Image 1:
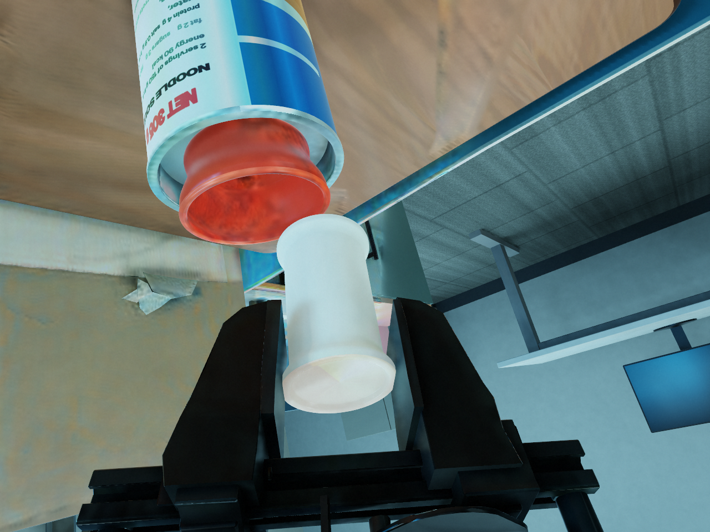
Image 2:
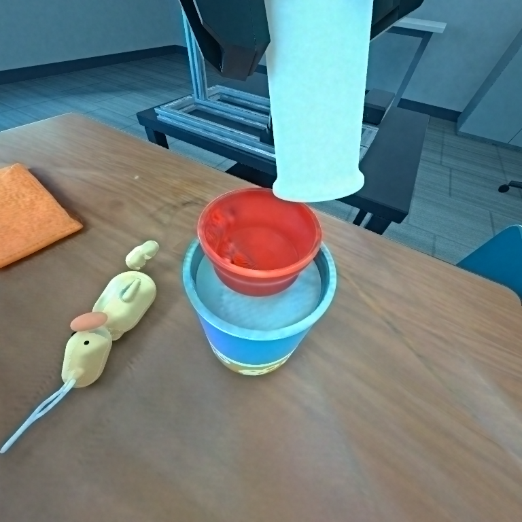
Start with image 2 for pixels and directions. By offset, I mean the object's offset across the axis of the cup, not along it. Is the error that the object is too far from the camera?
Yes
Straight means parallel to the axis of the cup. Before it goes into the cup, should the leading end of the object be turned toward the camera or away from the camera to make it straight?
away
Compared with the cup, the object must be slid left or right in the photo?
Left
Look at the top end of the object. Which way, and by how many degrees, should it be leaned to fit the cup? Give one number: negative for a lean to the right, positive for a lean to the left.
-16°
